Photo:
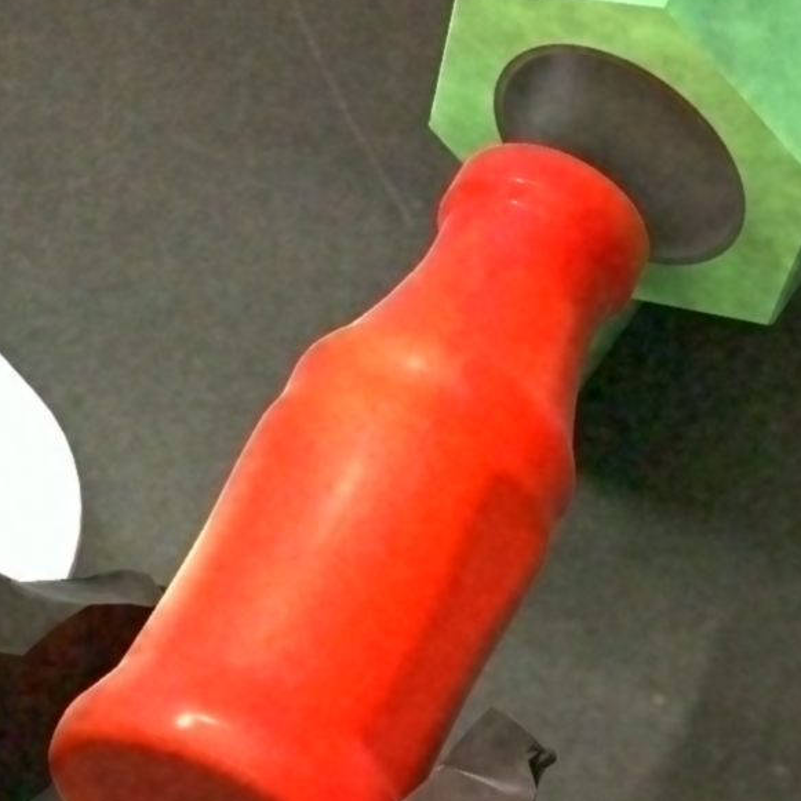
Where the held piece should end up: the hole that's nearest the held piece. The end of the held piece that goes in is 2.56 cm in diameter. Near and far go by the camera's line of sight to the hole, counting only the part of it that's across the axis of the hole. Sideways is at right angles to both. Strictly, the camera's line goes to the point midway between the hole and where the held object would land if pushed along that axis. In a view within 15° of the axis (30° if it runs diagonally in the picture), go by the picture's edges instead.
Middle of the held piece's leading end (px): (556, 213)
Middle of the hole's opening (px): (617, 157)
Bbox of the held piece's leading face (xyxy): [460, 137, 653, 286]
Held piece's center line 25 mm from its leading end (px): (454, 396)
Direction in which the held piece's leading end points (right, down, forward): [0.39, -0.71, 0.58]
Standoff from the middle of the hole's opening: 10 mm
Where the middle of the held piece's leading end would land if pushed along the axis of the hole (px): (604, 150)
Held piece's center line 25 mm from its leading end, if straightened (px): (425, 383)

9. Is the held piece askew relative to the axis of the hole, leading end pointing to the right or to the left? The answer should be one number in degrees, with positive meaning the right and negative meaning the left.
-7

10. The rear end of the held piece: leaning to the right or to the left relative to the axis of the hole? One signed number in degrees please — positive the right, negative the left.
7

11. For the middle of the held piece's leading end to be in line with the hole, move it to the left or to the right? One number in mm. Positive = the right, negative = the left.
1

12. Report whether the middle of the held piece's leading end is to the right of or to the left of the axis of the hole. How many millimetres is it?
1 mm left

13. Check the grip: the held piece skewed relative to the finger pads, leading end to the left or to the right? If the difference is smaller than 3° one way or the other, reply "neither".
Left
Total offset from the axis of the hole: 2 mm
